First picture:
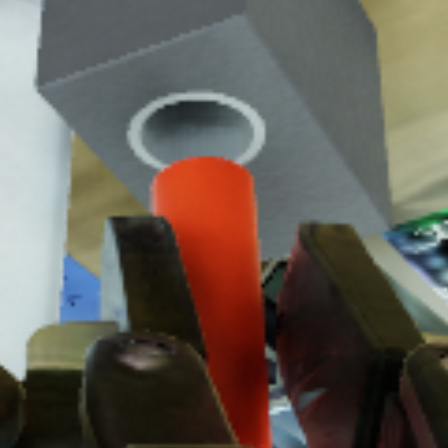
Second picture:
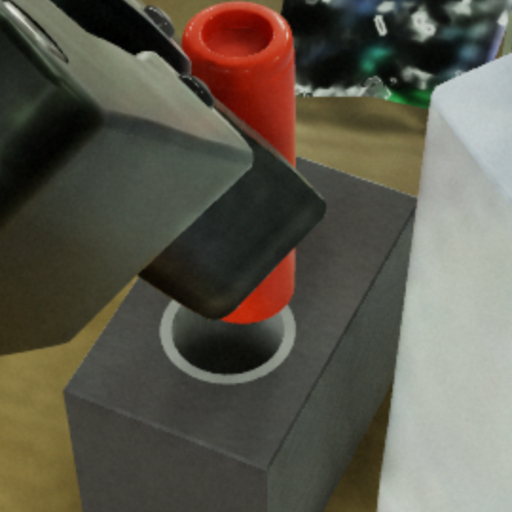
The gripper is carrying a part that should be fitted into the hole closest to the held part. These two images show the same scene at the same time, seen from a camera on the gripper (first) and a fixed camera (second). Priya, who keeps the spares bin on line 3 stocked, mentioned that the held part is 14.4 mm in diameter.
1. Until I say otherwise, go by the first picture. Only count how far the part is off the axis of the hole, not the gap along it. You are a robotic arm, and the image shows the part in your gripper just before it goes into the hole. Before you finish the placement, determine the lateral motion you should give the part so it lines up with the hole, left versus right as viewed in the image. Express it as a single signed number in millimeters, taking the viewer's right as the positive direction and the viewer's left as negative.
-1 mm
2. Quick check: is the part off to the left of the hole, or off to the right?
It's off to the right.
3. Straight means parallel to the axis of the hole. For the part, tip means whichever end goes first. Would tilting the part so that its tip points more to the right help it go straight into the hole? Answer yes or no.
yes
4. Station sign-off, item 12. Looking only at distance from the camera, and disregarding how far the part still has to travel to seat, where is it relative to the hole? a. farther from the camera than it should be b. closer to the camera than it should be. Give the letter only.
a
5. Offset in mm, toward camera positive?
-4 mm
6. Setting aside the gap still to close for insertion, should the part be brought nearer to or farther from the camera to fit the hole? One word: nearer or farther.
nearer
